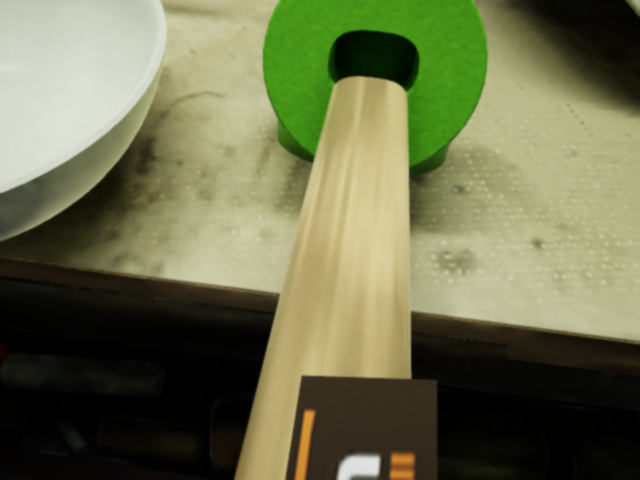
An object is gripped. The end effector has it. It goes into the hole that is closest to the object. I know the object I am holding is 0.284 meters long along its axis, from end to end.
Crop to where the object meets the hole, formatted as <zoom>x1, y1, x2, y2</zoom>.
<zoom>170, 0, 500, 330</zoom>
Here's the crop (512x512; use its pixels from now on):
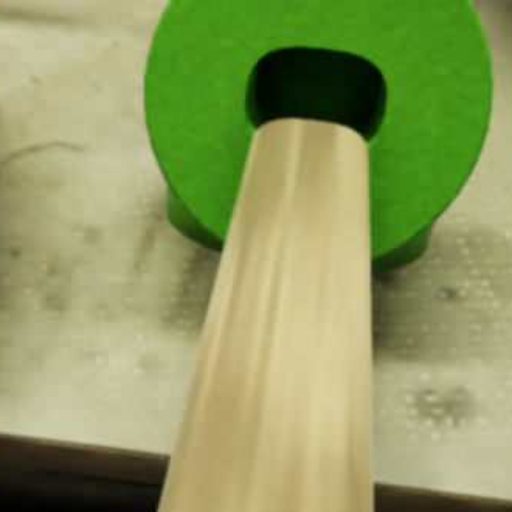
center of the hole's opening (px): [315, 103]
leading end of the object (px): [307, 160]
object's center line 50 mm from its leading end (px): [292, 289]
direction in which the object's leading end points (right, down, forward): [0.11, -0.54, 0.83]

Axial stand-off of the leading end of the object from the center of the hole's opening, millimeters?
Hard to tell when looking along the axis: about 0 to 9 mm. A side view would settle it.
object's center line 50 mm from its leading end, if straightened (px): [297, 240]
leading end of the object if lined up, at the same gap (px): [314, 108]
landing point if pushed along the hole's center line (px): [308, 155]

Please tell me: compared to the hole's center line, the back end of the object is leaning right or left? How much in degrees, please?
left, 1 degree

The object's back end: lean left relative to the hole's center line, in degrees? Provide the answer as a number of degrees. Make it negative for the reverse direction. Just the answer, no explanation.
1

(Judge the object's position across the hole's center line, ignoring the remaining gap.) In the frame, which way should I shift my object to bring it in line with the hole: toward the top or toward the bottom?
top

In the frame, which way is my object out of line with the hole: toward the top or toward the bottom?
bottom

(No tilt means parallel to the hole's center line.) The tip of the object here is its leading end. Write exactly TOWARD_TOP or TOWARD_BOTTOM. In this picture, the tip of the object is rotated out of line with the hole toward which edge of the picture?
TOWARD_TOP

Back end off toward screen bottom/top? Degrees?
Toward screen bottom, 9°
